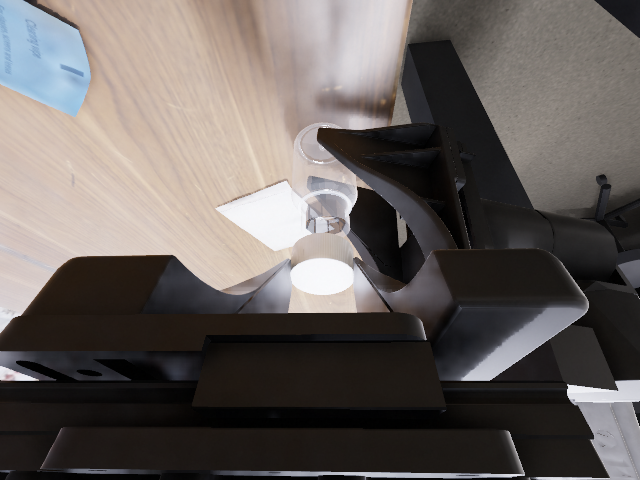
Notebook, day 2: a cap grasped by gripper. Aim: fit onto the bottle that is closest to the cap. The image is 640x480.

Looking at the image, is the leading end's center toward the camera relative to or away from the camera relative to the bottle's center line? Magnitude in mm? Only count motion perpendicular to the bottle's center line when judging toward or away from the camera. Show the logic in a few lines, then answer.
Leading end at [322, 253], bottle at [325, 226]
Gap along the axis ≈ 21.2 mm
Pushed straight on, it lands at [321, 223]
Its miss has a component of 2.5 px toward the camera
Scale that way ≈ 0.85 px/mm
Offset = 2.5 / 0.85 = 2.9 mm
Answer: Toward, 2.9 mm
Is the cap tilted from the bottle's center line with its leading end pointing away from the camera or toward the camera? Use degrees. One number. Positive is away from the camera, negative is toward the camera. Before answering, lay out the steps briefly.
Leading end at [322, 253]
10 mm back along its center line: [322, 266]
If it were straight, that would be at [322, 268]
The difference has a component of 1.4 px toward the camera
At about 0.72 px/mm, that's 1.4 / 0.72 = 1.9 mm
Its back end leans asin(1.9 / 10) = 11° that way, so its leading end points away from the camera
Answer: 11
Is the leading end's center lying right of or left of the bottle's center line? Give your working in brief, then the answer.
Leading end at [322, 253], bottle at [325, 226]
Gap along the axis ≈ 21.2 mm
Pushed straight on, it lands at [321, 223]
Its miss has a component of 3.3 px left
Scale that way ≈ 1.55 px/mm
Offset = 3.3 / 1.55 = 2.1 mm
Answer: Left
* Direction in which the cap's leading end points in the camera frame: [0.01, -0.75, 0.66]
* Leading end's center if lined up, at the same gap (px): [325, 255]
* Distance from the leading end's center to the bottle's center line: 3.6 mm
